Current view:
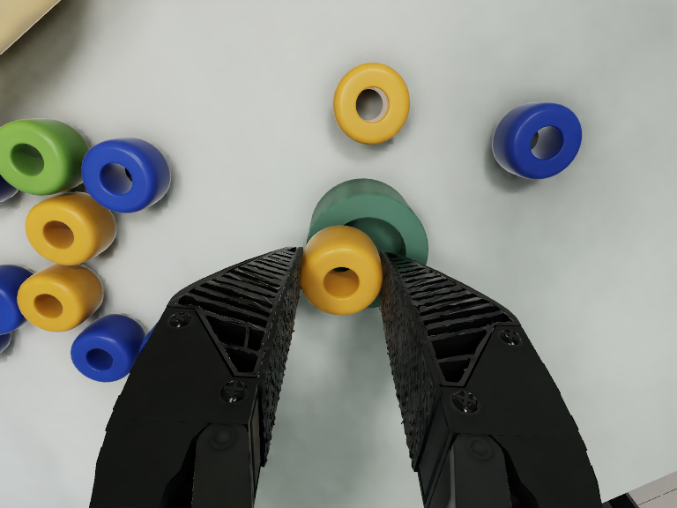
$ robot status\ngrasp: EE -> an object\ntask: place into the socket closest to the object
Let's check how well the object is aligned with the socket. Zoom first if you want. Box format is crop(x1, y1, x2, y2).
crop(260, 110, 490, 340)
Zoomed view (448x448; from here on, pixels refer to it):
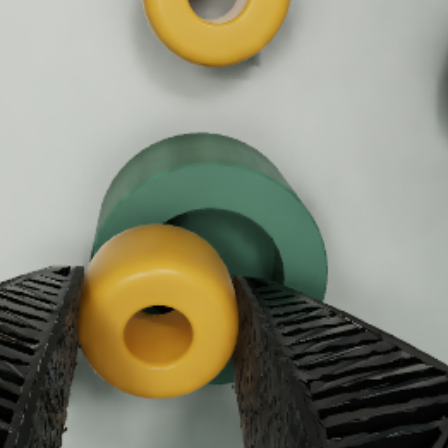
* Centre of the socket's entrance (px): (208, 281)
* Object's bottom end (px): (156, 286)
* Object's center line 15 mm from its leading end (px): (158, 325)
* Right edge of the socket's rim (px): (284, 271)
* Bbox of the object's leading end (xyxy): [86, 221, 225, 346]
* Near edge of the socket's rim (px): (200, 208)
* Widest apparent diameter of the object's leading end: 139 px
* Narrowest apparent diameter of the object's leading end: 124 px
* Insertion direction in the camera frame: [-0.01, -0.36, 0.93]
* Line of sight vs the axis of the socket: 21.7 deg
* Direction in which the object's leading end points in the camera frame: [-0.01, -0.44, 0.90]
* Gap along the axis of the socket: 1.3 mm
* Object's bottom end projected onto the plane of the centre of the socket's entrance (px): (156, 284)
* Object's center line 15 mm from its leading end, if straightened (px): (157, 318)
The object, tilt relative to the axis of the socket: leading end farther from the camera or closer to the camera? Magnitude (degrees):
Closer, 4.8 deg
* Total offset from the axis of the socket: 10.0 mm
